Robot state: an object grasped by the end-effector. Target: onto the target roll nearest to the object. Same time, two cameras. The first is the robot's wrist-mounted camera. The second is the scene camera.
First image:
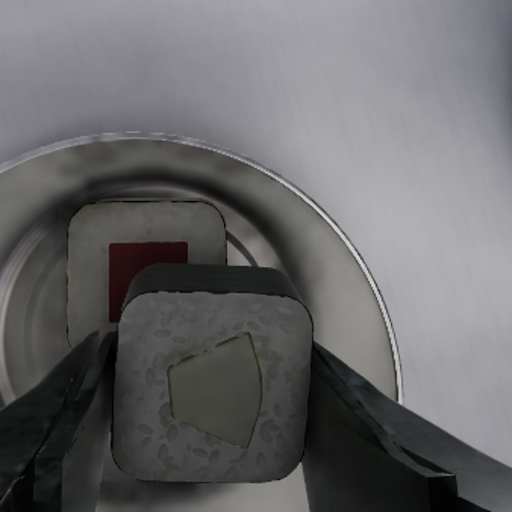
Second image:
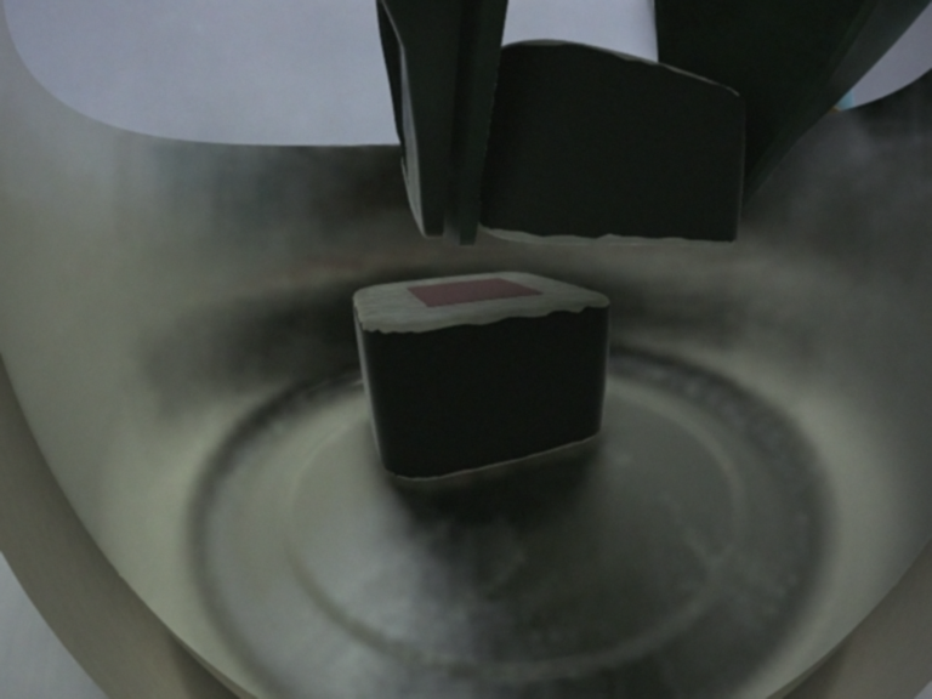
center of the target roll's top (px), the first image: [146, 280]
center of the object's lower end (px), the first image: [209, 345]
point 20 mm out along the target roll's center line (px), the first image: [140, 296]
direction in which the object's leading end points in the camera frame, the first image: [-0.09, -0.06, 0.99]
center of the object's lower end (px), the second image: [582, 224]
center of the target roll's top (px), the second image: [467, 289]
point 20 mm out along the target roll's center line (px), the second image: [461, 182]
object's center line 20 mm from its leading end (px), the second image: [585, 106]
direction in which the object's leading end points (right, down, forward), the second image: [0.01, 0.91, 0.41]
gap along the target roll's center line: 11.8 mm
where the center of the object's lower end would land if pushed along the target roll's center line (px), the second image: [582, 293]
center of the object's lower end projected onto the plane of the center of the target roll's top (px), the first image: [208, 332]
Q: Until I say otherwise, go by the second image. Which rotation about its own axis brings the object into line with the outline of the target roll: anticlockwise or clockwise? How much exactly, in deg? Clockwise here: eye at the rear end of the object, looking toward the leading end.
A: anticlockwise, 4°
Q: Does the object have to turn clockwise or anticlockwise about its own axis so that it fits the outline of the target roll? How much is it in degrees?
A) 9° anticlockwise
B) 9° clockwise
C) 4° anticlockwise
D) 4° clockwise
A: C
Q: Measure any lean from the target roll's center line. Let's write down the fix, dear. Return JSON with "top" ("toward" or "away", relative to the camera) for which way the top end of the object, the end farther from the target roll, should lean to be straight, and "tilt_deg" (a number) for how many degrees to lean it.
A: {"top": "away", "tilt_deg": 5}
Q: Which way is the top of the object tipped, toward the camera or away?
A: toward
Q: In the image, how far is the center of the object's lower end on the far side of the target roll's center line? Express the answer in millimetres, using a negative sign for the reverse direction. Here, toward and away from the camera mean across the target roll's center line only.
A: -5.7
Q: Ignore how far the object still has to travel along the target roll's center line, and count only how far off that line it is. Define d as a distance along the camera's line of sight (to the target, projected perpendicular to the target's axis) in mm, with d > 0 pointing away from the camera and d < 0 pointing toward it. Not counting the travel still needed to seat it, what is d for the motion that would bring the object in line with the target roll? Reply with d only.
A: 5.7
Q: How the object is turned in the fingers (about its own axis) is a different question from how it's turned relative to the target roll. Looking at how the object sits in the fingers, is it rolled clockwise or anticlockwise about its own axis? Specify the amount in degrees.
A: 0°
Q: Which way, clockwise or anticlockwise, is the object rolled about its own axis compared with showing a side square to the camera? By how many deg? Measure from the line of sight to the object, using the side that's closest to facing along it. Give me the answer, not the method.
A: anticlockwise, 31°
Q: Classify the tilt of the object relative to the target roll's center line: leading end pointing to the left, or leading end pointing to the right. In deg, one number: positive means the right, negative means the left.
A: -3
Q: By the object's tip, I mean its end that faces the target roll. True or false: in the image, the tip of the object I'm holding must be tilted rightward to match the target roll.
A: True
